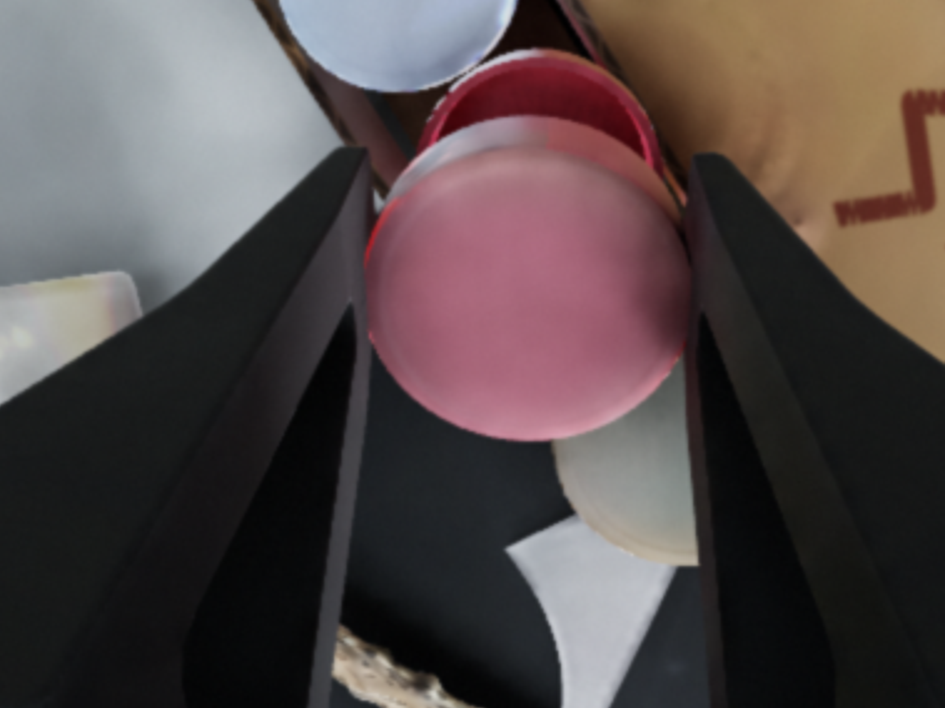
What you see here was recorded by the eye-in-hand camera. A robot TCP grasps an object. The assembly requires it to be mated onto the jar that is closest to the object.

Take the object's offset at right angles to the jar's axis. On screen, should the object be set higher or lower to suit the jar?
higher
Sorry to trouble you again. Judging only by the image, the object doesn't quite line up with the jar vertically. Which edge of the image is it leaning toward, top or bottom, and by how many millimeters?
Bottom, 7 mm
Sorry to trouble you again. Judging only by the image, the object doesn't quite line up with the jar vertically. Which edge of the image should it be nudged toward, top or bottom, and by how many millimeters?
Top, 7 mm
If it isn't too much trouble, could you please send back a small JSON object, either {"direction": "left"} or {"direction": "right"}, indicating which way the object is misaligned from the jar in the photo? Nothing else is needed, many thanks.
{"direction": "left"}
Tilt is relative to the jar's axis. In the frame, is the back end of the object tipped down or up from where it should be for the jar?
down
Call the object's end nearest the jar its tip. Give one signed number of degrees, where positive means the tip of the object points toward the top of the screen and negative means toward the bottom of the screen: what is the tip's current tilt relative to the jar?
14.3
